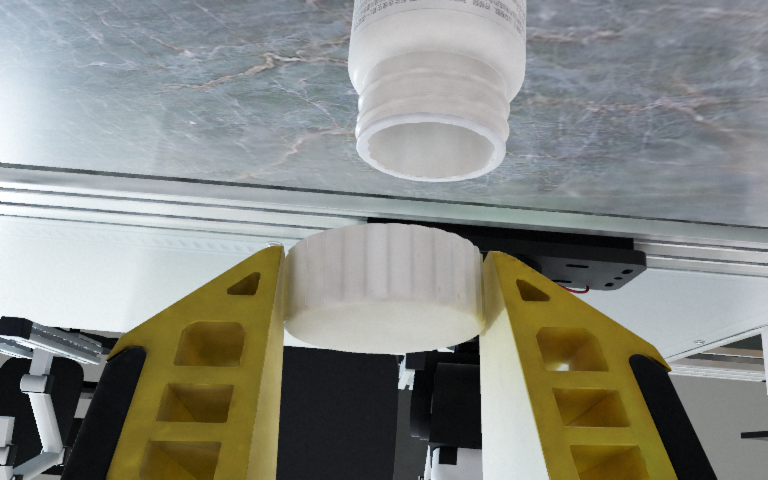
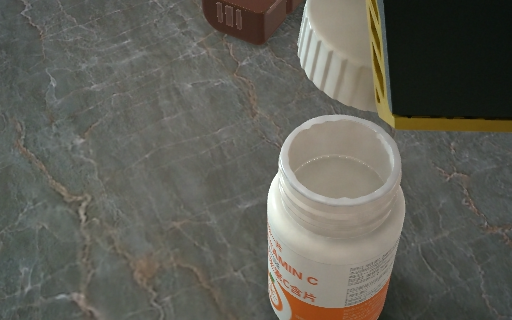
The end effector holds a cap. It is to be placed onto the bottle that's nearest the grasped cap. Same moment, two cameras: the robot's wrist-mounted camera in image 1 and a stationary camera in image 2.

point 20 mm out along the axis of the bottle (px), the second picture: (345, 109)
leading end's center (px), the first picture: (384, 263)
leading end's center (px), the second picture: (373, 55)
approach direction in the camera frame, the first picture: [0.08, -0.95, 0.31]
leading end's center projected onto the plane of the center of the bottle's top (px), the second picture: (362, 131)
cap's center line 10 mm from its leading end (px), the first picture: (384, 308)
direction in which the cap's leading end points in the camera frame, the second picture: [-0.08, 0.60, 0.80]
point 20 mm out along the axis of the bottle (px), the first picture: (425, 232)
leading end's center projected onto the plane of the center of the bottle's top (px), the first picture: (394, 133)
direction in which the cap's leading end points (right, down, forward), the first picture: [0.00, -0.92, 0.39]
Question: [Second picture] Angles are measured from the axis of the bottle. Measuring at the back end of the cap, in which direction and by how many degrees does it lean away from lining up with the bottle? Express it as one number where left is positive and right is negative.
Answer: -6°
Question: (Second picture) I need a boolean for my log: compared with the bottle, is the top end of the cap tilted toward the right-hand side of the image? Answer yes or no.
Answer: yes
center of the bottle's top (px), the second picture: (340, 157)
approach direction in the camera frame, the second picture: [0.02, 0.65, 0.76]
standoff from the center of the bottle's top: 30.7 mm
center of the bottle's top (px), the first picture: (430, 153)
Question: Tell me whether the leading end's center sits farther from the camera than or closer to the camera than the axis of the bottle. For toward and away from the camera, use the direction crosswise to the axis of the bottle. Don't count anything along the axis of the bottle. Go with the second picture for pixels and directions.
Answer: farther
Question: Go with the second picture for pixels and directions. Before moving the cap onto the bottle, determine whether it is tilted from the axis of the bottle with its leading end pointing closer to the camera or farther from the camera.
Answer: farther
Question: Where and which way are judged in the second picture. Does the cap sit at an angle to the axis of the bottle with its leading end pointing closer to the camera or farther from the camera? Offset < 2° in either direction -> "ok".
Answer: farther
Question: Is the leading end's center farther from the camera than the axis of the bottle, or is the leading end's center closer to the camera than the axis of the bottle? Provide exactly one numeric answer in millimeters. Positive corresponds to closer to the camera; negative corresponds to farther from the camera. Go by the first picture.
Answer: 9.0
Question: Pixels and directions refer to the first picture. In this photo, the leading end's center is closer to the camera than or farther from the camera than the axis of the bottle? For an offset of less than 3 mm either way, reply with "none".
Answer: closer
